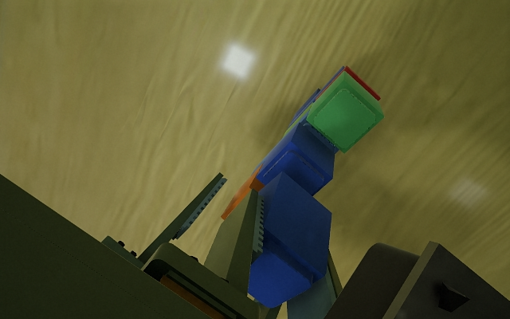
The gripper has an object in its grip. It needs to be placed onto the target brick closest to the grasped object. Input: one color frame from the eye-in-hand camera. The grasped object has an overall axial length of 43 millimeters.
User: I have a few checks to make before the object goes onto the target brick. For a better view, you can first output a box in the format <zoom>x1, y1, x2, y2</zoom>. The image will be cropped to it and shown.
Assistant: <zoom>170, 80, 390, 300</zoom>
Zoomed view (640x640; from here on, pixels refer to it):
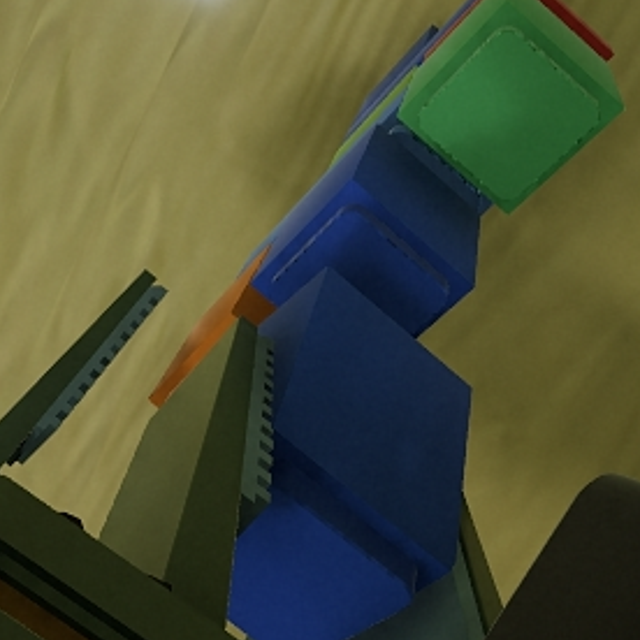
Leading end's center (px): [336, 376]
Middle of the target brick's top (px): [355, 296]
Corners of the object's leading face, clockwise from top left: [210, 366], [328, 264], [473, 387], [344, 475]
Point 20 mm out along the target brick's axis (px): [338, 345]
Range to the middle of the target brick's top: 19.1 cm
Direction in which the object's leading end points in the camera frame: [0.25, -0.51, 0.83]
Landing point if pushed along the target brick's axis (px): [359, 305]
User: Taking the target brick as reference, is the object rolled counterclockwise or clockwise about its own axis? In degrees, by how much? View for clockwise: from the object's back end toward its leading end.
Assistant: 2 degrees clockwise
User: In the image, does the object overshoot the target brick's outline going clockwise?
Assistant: Yes.
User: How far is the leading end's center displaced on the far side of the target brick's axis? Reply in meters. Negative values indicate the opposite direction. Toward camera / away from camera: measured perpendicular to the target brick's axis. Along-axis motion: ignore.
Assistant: 0.002
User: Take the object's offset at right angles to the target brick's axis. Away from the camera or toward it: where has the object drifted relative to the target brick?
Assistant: Away from it
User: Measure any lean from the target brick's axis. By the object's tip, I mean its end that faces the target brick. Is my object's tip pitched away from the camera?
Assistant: No.
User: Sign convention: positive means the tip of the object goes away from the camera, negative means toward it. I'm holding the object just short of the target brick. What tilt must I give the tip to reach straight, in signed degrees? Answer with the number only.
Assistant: 8
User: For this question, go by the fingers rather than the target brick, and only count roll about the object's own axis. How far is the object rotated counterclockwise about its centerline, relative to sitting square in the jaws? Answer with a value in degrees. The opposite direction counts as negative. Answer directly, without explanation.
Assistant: -2
